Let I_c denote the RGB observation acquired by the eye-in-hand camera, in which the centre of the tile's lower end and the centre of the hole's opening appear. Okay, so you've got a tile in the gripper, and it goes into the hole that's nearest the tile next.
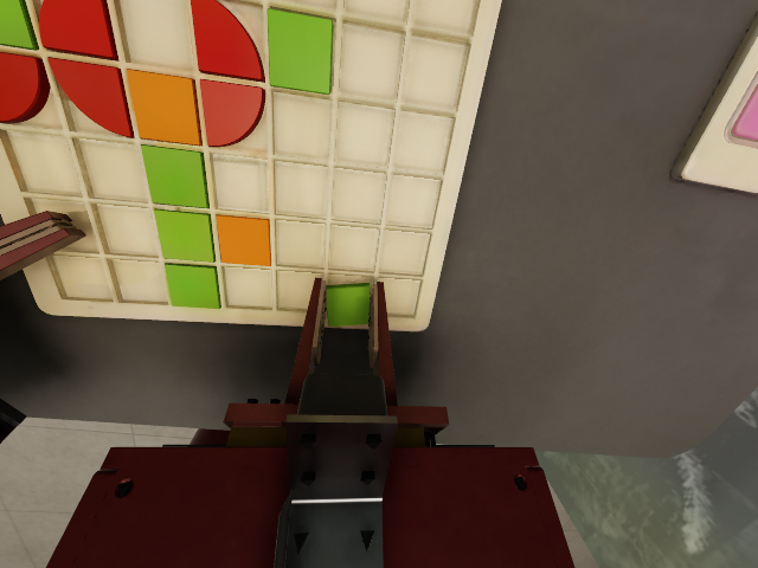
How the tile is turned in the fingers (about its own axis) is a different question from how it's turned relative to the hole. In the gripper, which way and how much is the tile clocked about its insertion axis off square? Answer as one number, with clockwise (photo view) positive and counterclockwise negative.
-8.2°

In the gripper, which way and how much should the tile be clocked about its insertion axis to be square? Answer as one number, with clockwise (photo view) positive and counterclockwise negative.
8.2°

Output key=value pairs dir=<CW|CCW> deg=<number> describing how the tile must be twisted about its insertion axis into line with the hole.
dir=CW deg=9.4

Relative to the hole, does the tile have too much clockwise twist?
No.

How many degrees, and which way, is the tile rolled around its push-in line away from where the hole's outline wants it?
9.4° counterclockwise.

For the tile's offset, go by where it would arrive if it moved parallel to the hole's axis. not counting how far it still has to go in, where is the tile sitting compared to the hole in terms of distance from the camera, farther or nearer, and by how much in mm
farther, 4.9 mm
